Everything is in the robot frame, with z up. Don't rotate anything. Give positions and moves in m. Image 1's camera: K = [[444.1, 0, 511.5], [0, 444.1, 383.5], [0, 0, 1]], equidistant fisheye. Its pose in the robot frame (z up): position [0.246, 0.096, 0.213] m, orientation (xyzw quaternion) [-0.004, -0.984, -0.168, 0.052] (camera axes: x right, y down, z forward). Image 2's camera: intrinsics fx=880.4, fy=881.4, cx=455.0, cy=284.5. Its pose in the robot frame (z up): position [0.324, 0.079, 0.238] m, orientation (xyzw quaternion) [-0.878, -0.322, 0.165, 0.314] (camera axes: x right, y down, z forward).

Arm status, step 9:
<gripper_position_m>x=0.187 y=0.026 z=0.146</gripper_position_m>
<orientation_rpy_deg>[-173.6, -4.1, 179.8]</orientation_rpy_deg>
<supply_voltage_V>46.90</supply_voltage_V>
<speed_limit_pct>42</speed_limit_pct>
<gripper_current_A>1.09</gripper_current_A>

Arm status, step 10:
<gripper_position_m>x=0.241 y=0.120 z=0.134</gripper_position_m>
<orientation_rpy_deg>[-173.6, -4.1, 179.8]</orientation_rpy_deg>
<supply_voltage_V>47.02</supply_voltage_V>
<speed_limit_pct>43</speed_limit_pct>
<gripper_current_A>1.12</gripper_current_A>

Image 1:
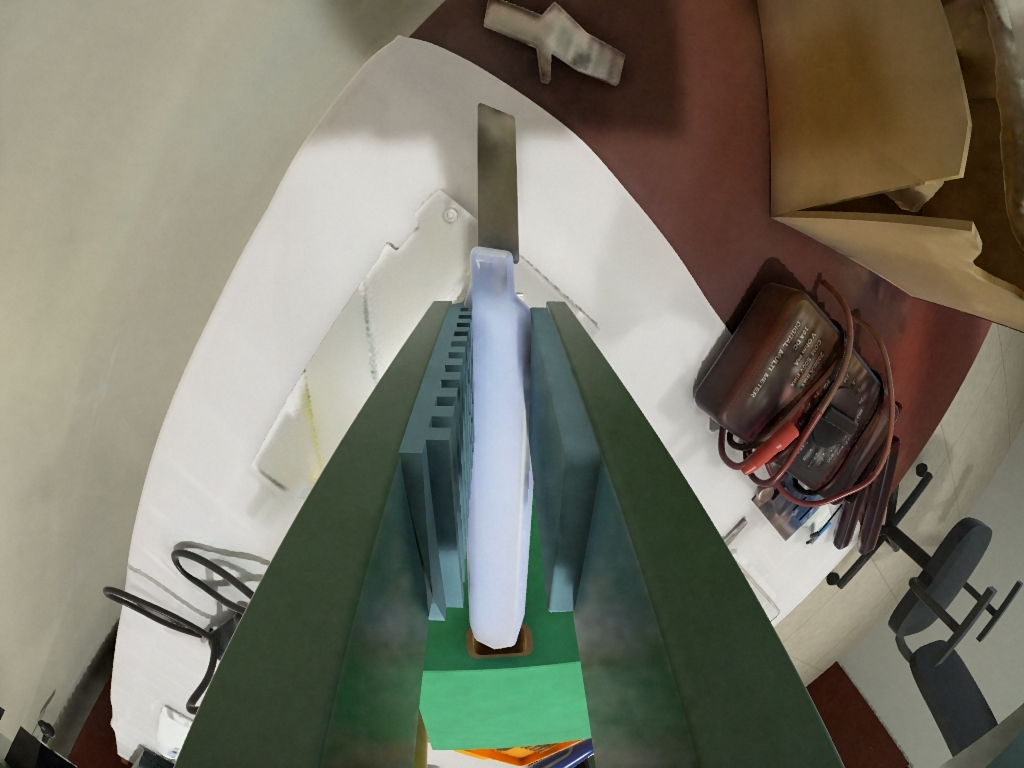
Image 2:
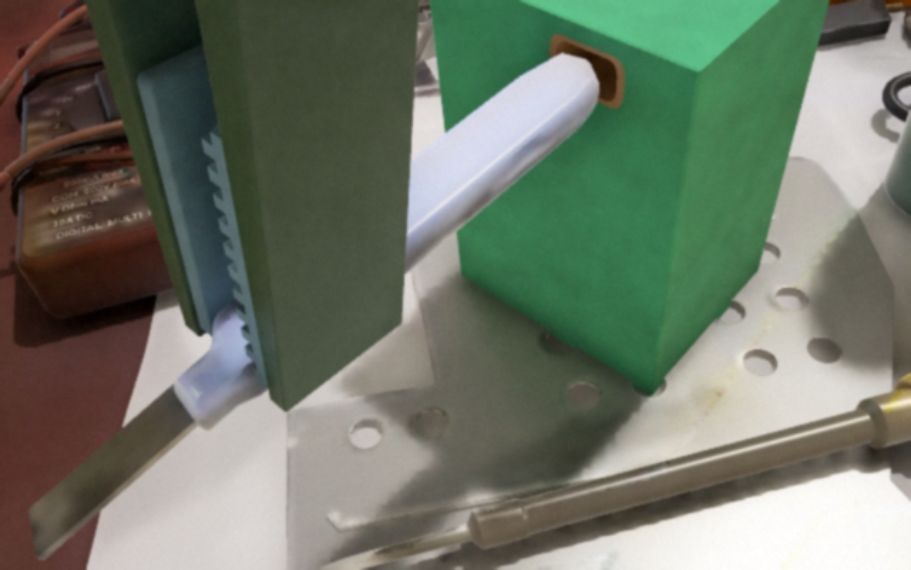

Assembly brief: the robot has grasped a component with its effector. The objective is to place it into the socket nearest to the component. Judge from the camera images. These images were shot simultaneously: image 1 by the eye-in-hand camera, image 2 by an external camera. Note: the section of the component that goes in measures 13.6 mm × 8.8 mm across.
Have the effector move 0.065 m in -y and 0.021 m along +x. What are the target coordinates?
x=0.262 y=0.055 z=0.134
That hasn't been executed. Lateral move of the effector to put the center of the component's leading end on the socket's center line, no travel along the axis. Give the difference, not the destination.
x=0.000 y=0.000 z=-0.001
